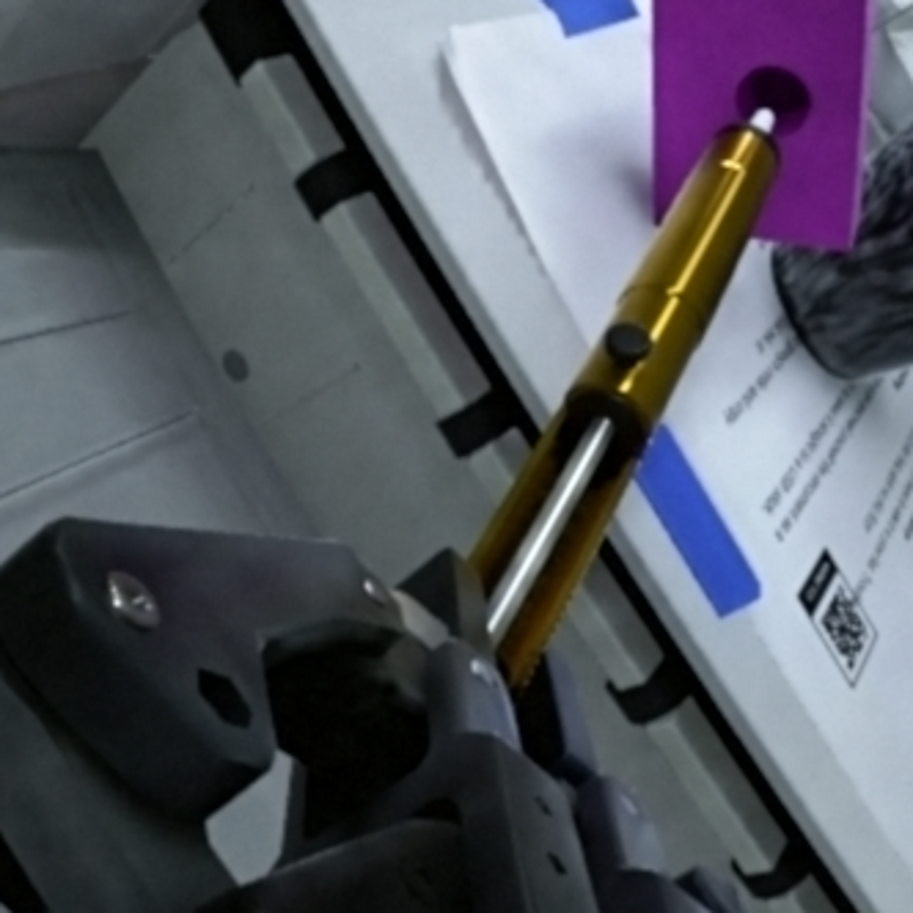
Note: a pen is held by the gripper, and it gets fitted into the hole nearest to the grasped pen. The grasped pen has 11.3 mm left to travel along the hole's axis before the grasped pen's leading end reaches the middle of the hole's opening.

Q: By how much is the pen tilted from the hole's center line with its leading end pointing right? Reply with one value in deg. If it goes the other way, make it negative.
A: 0

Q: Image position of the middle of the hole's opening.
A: [772, 102]

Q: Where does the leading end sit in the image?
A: [764, 117]

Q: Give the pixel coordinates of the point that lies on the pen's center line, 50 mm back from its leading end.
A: [714, 216]

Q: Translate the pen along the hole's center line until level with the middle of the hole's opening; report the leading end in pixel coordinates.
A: [772, 102]

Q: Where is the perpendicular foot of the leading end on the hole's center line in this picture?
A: [765, 117]
